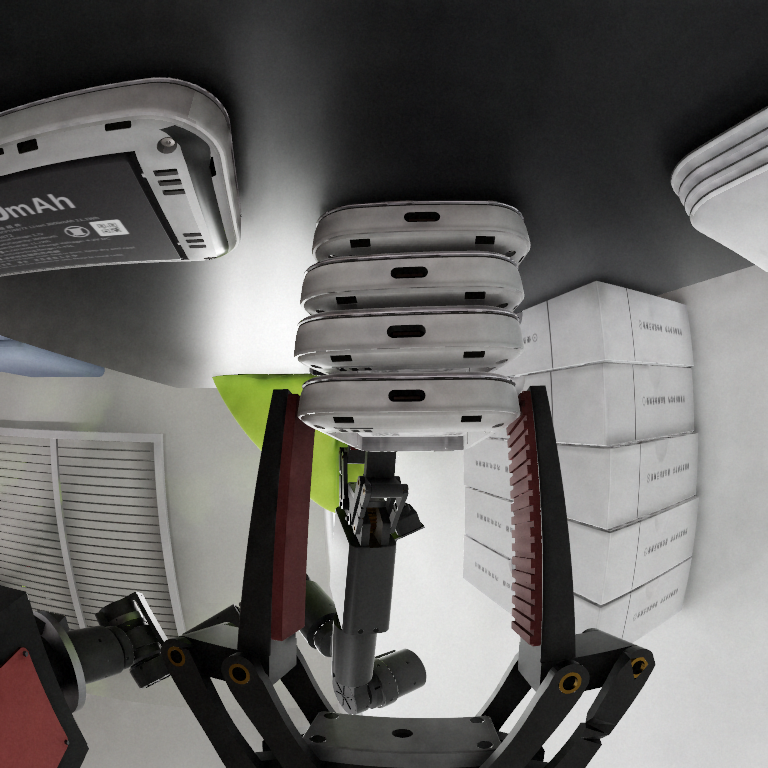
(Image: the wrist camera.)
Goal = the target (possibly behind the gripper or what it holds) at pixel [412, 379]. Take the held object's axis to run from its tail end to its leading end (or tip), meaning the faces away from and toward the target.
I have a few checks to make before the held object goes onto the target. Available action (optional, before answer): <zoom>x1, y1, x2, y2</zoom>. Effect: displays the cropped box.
<zoom>80, 210, 540, 670</zoom>
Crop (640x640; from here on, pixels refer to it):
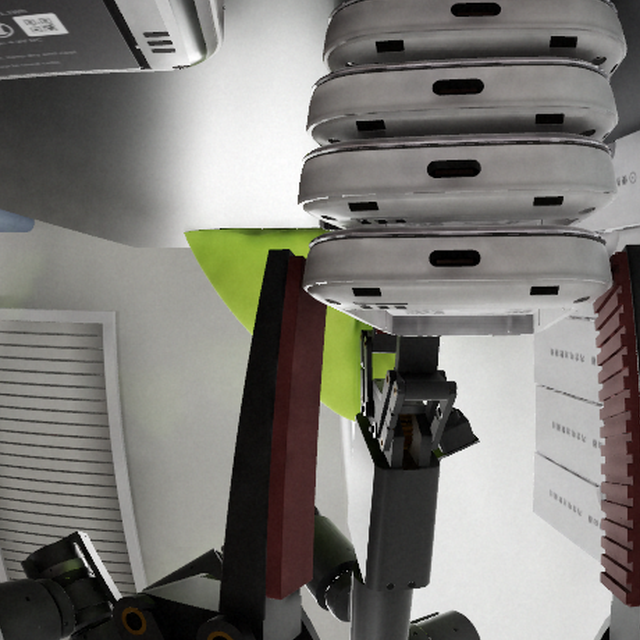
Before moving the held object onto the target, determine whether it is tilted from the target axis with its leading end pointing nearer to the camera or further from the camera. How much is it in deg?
10 degrees further
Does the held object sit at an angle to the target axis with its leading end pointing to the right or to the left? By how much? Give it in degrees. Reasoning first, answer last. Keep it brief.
Leading end at [460, 272]
10 mm back along its center line: [460, 308]
If it were straight, that would be at [461, 308]
The difference has a component of 0.5 px to the left
At about 3.61 px/mm, that's 0.5 / 3.61 = 0.1 mm
Its tail end leans asin(0.1 / 10) = 1° that way, so its leading end points to the right
So: 1 degree right
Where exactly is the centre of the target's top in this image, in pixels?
[462, 236]
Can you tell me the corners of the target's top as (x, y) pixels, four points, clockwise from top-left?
[299, 216], [617, 207], [542, 246], [388, 249]
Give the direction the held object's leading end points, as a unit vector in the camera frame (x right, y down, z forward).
[0.01, -0.97, 0.24]
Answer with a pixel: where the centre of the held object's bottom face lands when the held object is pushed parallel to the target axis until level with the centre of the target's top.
[459, 238]
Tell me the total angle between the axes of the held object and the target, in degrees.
10
